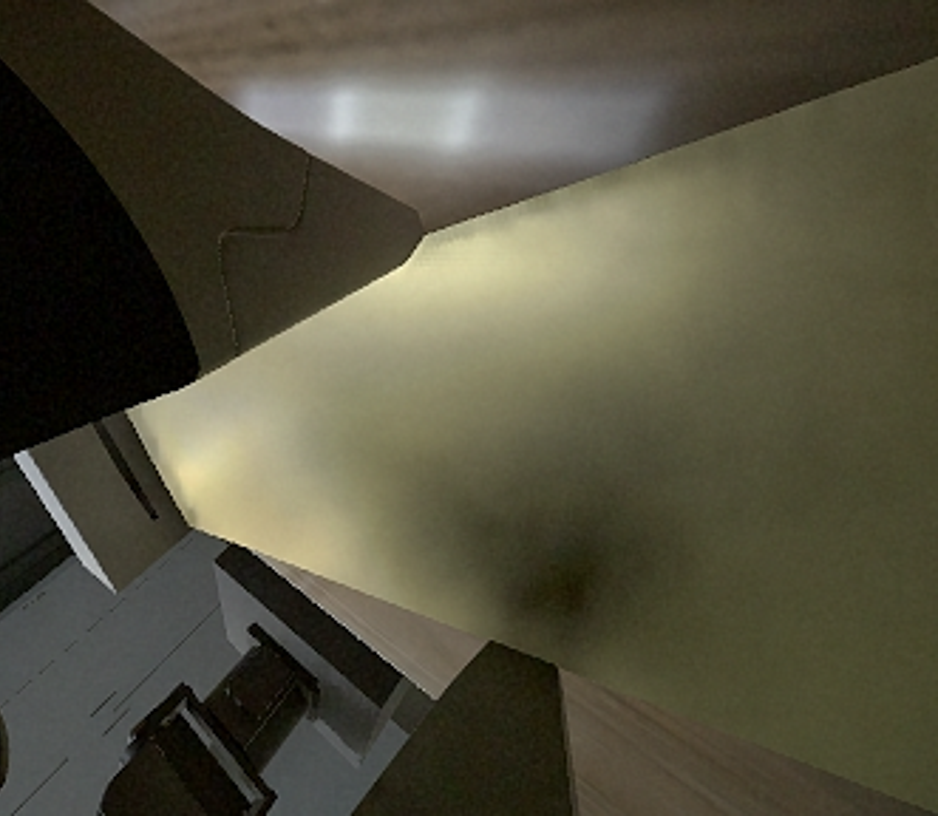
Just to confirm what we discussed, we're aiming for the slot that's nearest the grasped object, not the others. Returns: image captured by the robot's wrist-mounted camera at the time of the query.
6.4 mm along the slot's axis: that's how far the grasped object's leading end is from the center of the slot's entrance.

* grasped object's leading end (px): (144, 444)
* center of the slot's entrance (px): (103, 433)
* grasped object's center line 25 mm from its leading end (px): (176, 448)
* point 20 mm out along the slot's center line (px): (123, 436)
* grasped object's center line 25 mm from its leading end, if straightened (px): (176, 448)
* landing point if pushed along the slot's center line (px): (137, 443)
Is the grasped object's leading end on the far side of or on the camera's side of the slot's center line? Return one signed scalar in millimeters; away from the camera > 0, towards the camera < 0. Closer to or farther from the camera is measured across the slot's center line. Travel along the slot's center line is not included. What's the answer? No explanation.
15
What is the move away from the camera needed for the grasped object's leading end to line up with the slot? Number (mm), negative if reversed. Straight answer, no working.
-15
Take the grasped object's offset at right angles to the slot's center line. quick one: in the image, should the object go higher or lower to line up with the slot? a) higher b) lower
a
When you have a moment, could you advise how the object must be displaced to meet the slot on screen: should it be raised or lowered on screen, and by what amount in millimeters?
Raised, 2 mm
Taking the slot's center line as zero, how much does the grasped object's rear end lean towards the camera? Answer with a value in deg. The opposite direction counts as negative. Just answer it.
0
